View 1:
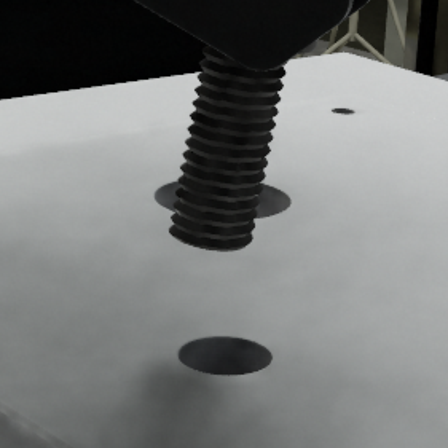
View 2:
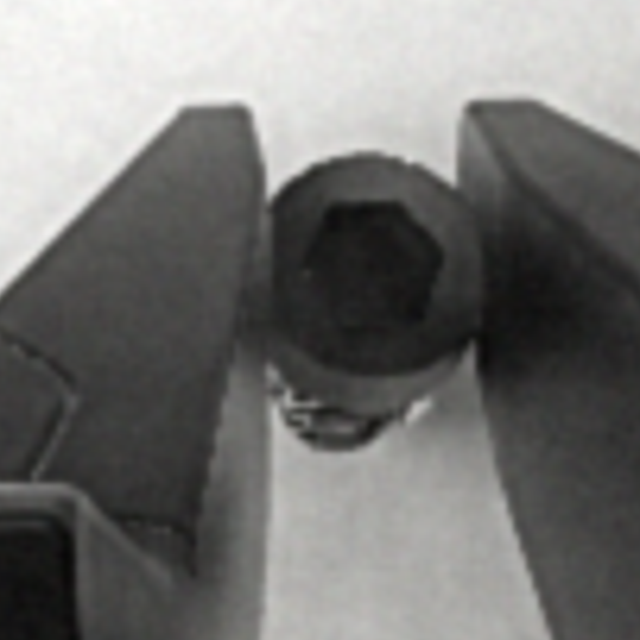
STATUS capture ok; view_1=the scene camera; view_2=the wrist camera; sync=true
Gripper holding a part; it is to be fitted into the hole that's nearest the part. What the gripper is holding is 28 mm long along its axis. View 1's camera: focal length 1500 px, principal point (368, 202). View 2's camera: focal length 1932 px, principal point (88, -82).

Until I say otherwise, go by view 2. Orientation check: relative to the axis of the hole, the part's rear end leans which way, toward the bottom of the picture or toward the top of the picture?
Up

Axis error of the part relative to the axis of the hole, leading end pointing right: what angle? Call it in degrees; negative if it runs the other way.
3

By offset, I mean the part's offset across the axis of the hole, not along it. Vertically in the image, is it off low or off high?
Low

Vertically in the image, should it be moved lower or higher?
Higher
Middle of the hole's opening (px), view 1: (225, 354)
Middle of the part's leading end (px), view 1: (210, 238)
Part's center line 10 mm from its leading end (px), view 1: (228, 140)
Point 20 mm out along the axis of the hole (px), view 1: (235, 155)
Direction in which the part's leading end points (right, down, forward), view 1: [-0.21, 0.94, 0.26]
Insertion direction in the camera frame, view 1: [-0.08, 0.95, 0.31]
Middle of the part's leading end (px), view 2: (334, 391)
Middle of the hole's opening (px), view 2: (378, 362)
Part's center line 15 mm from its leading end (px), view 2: (352, 328)
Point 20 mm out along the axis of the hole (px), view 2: (429, 320)
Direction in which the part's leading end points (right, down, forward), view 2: [0.04, 0.47, 0.88]
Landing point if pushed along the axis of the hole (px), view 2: (315, 407)
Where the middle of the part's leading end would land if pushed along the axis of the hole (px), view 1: (205, 332)

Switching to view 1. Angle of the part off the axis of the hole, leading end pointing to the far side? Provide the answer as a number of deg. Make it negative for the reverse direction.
-1
